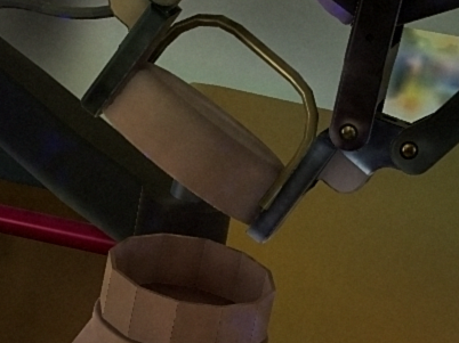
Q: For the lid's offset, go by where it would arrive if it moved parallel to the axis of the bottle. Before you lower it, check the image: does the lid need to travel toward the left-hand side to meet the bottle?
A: No
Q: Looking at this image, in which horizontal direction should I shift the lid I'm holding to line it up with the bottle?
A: To the right.
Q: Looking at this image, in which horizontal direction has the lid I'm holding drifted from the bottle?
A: To the left.
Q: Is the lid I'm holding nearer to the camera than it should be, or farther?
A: It's nearer than it should be.
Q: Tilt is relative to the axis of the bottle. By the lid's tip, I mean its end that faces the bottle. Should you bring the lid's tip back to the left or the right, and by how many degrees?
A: The right, 26.1°
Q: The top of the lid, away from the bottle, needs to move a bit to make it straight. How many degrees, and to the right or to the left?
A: 26.1° to the left
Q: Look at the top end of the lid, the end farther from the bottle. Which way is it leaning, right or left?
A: Right
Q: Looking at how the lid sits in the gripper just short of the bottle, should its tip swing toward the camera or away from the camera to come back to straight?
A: Its tip should swing 13.7° away from the camera.
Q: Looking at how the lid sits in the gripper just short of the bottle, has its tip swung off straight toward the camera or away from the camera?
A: Its tip has swung 13.7° toward the camera.
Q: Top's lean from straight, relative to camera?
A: 13.7° away from the camera.
